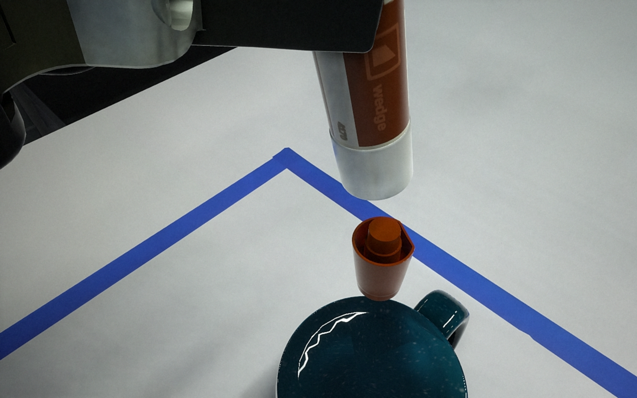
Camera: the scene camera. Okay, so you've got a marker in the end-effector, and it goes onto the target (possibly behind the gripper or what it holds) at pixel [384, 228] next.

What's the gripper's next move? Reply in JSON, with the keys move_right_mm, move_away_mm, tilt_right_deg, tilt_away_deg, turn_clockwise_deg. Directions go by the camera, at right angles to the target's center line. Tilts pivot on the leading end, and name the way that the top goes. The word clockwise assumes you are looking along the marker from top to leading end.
{"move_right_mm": 3.7, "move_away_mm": 1.7, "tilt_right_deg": 8, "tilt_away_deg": 5, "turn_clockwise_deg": 0}
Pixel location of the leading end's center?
(376,173)
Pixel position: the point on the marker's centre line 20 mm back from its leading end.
(367,109)
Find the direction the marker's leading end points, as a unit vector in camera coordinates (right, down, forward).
[0.20, 0.63, 0.75]
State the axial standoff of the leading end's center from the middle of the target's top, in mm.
23.0
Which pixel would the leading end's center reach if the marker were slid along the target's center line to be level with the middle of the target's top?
(371,232)
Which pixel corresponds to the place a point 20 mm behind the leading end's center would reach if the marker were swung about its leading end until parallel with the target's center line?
(381,104)
